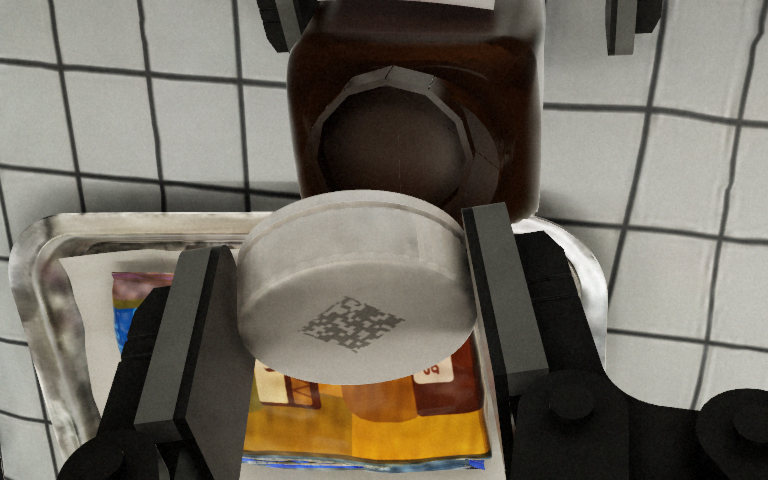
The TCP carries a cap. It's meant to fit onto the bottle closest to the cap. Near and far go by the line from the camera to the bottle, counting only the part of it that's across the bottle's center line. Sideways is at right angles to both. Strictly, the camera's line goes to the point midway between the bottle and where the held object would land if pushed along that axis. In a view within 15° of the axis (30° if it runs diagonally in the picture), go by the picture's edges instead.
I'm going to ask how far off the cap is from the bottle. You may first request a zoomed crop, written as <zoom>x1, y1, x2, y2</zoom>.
<zoom>170, 0, 630, 460</zoom>
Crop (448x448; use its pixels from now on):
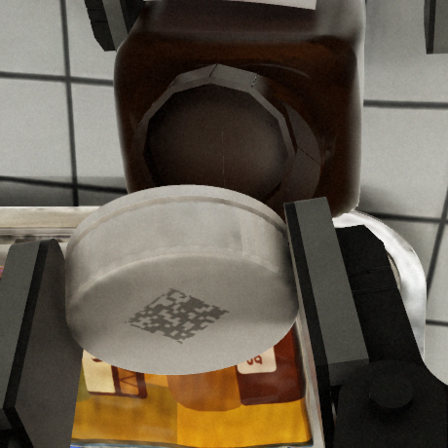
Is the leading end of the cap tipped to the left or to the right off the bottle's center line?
left
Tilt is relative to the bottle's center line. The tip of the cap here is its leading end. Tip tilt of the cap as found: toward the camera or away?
As found, the tip is tilted 20° toward the camera.
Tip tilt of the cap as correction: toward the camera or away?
As correction, the tip should be tilted 20° away from the camera.
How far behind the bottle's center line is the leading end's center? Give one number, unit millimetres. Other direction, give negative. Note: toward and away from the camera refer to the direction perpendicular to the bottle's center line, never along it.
5
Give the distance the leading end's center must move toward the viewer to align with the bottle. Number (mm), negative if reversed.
5
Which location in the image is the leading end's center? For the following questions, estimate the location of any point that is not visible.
(179, 258)
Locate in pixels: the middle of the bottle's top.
(214, 154)
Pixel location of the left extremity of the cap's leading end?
(66, 244)
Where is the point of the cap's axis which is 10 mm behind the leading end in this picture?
(183, 307)
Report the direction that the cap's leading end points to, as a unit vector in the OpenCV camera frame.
[-0.08, -0.79, 0.61]
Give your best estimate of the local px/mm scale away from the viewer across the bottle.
4.5
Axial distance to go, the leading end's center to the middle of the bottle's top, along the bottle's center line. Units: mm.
35 mm
